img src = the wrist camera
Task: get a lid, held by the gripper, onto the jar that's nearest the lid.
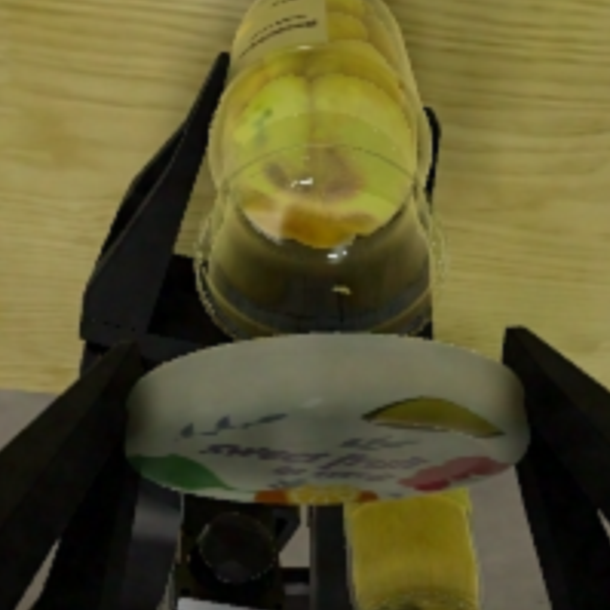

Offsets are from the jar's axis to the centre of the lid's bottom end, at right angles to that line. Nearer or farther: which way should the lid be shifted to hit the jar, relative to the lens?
Farther

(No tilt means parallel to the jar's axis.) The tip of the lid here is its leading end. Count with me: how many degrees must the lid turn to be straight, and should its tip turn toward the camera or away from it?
21 degrees, away from the camera.

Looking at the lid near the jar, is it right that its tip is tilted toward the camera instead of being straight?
Yes

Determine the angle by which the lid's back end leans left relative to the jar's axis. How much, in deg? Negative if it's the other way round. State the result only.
-1
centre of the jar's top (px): (321, 282)
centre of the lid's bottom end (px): (324, 405)
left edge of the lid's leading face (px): (132, 410)
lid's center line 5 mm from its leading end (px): (326, 440)
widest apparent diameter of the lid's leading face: 395 px
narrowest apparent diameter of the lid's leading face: 123 px
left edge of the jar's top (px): (194, 284)
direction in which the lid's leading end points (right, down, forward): [-0.02, -0.79, 0.62]
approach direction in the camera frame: [0.01, -0.51, 0.86]

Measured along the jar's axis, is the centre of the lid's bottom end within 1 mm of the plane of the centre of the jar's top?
no
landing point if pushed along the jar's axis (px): (321, 239)
